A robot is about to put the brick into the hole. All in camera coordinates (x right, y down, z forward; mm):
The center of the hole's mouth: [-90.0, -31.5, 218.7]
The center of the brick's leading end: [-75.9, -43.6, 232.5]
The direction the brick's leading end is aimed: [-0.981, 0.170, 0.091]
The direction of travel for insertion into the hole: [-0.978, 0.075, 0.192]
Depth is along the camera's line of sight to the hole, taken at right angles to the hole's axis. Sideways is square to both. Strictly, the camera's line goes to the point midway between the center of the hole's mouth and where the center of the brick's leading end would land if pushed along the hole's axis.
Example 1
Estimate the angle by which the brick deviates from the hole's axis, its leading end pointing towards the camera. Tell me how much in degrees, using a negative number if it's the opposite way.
7
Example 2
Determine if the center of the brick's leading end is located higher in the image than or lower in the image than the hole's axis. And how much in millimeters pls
higher, 7.3 mm
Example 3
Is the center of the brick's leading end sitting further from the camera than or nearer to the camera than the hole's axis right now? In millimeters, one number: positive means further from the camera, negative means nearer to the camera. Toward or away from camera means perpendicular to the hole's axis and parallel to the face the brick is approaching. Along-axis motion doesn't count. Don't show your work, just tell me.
18.3
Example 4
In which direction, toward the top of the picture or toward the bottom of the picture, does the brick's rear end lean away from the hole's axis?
up
